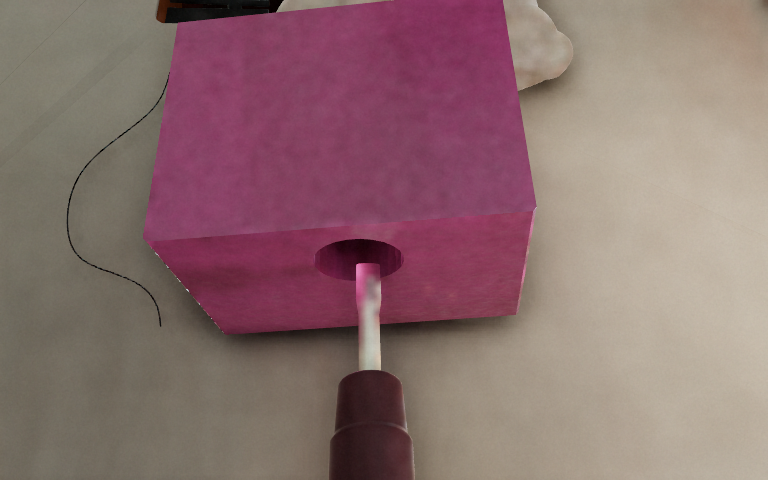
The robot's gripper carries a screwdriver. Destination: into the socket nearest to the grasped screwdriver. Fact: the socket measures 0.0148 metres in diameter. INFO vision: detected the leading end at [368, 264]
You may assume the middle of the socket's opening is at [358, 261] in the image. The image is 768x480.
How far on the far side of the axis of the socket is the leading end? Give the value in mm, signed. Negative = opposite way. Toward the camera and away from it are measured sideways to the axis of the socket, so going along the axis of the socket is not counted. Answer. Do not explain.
0.3

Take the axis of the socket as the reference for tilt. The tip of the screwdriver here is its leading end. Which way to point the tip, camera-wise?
Toward the camera.

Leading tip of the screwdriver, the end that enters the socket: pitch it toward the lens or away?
Toward the lens

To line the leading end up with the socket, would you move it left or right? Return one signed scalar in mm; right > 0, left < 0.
-1.5

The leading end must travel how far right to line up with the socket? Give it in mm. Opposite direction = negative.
-1.5
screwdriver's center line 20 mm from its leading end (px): [369, 371]
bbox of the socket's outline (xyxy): [312, 238, 403, 280]
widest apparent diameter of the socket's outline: 91 px
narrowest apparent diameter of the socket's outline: 42 px
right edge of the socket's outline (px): [404, 260]
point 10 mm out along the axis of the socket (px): [359, 317]
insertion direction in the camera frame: [-0.03, -0.87, 0.49]
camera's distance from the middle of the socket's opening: 11.1 cm
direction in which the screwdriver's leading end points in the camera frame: [-0.03, -0.75, 0.66]

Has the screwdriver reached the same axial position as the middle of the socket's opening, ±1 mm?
yes
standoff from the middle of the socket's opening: 0.5 mm
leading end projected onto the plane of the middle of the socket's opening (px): [367, 261]
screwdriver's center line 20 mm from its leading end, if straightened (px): [370, 384]
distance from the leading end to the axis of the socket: 1.6 mm
